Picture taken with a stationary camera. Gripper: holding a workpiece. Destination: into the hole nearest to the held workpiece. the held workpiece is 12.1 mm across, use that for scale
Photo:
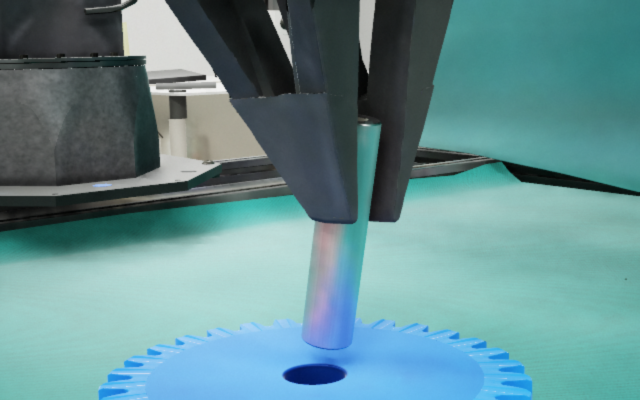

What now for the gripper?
Tilt the workpiece's top 8.0° left and 6.6° away from the camera, pivoting on its leading end. Move the workpiece 3 mm left and 8 mm toward the camera. Then push it straight in.
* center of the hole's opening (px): [314, 373]
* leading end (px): [326, 339]
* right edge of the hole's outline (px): [345, 372]
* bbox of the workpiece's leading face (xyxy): [301, 329, 352, 350]
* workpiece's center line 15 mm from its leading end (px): [334, 280]
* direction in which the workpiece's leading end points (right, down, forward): [-0.12, 0.96, 0.26]
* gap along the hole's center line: 6 mm
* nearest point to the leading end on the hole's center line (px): [314, 349]
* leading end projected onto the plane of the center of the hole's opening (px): [327, 362]
